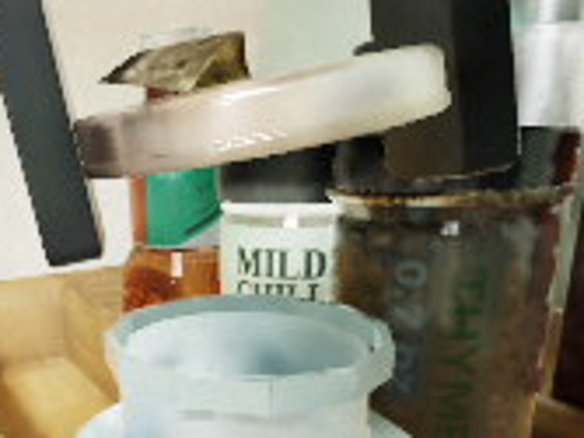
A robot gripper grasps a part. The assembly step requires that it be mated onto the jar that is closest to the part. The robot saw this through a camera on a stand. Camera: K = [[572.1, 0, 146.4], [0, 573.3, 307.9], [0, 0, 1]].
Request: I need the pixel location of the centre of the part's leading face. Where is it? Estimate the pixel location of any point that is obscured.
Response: [247, 140]
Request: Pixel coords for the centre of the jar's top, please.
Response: [243, 327]
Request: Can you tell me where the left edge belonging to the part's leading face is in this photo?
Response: [77, 173]
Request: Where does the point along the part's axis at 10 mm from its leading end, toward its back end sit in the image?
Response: [236, 65]
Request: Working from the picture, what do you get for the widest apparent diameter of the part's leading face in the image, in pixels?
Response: 385 px
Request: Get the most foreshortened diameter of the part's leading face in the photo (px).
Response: 29 px
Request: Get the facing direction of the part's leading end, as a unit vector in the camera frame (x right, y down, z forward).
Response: [0.20, 0.93, 0.31]
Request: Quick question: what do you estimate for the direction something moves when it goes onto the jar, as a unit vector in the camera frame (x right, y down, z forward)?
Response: [0.04, 0.96, 0.27]
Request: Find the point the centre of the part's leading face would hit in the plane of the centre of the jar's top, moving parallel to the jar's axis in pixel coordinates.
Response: [246, 327]
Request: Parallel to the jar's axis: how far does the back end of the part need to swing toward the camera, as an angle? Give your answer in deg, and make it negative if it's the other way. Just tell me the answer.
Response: -4
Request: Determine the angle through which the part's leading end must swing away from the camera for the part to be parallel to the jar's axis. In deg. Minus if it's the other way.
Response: -4
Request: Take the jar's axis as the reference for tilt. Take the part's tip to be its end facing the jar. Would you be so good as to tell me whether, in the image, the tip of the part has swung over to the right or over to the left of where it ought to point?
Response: It has swung 8° over to the right.
